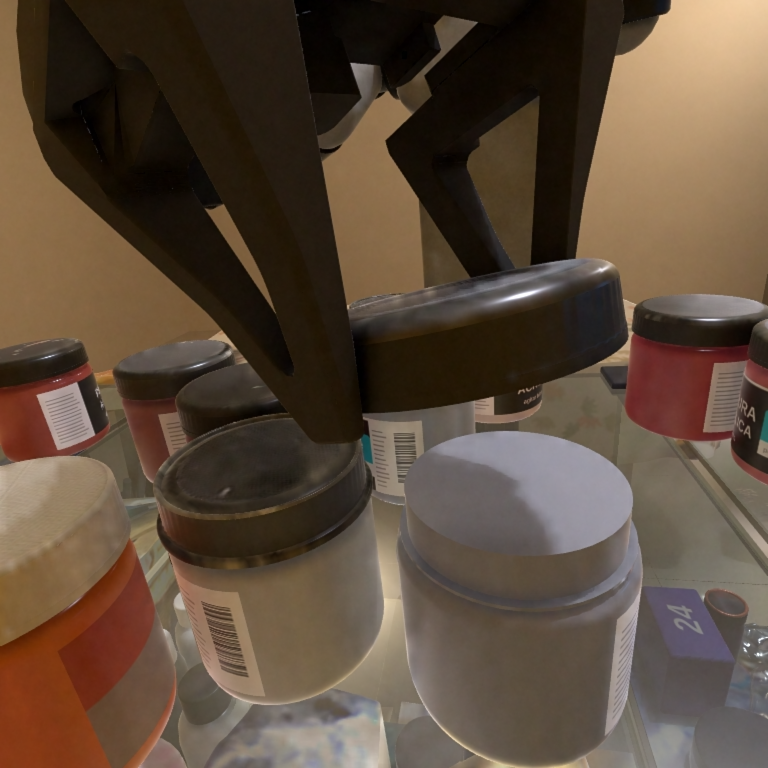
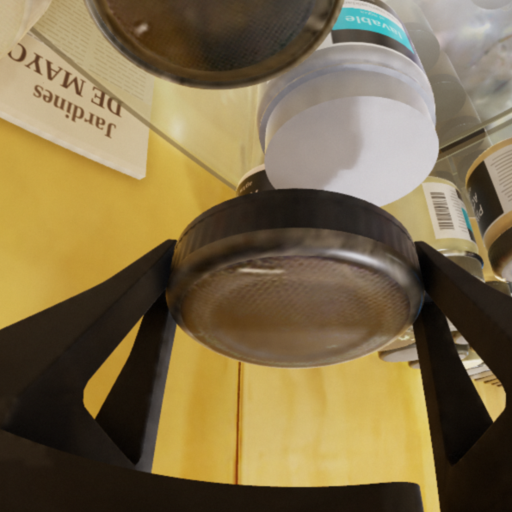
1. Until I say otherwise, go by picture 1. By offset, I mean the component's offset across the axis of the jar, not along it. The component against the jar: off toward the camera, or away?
toward the camera
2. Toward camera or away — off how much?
16.6 mm toward the camera.
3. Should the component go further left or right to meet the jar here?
right
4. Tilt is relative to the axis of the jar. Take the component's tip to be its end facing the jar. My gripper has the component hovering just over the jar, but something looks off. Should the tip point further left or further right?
Further left.
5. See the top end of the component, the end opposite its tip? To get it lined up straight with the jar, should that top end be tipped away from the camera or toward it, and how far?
Toward the camera, 6 degrees.
